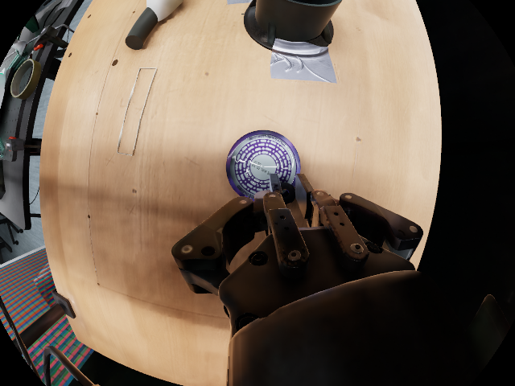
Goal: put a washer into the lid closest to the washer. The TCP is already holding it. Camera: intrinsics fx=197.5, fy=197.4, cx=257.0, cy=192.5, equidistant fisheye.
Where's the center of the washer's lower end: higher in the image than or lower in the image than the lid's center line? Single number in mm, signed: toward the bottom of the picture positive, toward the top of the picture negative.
23.0
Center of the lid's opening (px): (263, 167)
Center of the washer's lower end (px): (284, 193)
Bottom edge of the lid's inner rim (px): (263, 200)
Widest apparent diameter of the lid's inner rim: 67 px
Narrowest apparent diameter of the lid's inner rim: 66 px
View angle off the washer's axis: 20°
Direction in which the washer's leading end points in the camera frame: [0.00, 0.31, 0.95]
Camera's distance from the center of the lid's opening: 17.5 cm
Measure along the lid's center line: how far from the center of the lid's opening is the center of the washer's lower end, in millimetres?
Can't tell exactly from nearly end-on: probably 0 to 16 mm. A look from the side would settle it.
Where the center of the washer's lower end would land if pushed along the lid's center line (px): (283, 193)
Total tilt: 25°
